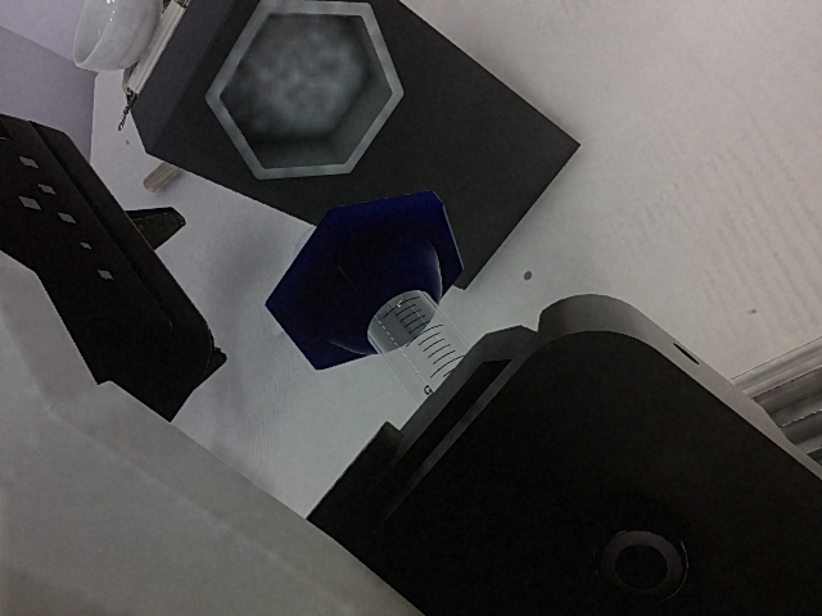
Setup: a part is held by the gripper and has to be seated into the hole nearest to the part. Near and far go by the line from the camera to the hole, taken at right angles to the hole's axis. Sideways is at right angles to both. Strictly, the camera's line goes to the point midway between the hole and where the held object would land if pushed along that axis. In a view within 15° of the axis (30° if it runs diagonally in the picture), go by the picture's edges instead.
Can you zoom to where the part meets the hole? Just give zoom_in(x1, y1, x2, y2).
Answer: zoom_in(0, 0, 510, 510)
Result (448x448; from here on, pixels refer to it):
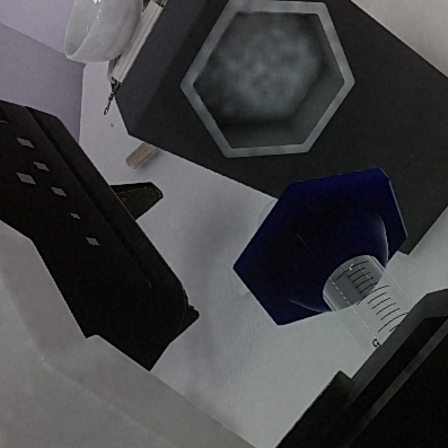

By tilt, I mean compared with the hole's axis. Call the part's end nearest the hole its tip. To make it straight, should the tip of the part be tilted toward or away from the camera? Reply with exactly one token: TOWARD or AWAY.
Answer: AWAY

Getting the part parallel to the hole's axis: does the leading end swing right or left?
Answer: Right

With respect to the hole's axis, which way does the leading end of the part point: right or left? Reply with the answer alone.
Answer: Left

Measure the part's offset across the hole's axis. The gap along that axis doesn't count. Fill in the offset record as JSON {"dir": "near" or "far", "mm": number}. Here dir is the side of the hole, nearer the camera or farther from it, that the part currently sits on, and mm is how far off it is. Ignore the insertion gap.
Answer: {"dir": "far", "mm": 2}

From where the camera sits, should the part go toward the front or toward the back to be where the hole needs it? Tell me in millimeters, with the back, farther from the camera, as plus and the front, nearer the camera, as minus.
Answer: -2 mm
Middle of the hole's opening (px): [273, 83]
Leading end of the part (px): [322, 245]
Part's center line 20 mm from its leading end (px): [356, 287]
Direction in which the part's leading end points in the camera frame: [-0.53, -0.63, 0.57]
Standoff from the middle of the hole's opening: 89 mm
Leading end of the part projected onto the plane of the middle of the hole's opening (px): [237, 117]
